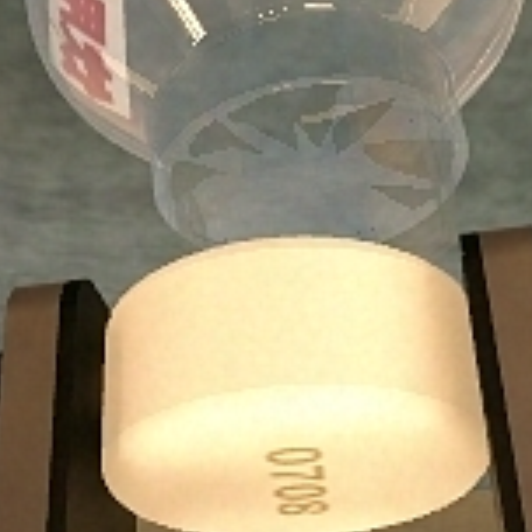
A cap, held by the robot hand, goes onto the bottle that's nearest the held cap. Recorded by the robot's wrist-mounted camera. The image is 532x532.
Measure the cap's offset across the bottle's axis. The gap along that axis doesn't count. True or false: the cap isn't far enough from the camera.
True
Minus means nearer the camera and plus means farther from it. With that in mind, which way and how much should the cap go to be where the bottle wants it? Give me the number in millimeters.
+1.8 mm
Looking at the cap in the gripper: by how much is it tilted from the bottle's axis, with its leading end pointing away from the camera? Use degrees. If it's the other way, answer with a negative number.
-1
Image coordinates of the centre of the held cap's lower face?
(290, 323)
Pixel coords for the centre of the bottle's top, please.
(323, 239)
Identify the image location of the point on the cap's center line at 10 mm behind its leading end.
(295, 417)
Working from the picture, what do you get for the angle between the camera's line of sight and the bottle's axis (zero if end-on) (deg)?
58
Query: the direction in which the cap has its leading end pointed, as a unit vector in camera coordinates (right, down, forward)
[-0.06, -0.85, 0.52]
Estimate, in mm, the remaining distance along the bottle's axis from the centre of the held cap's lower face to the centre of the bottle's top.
10.1 mm
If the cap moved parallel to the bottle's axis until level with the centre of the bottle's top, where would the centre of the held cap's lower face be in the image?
(277, 237)
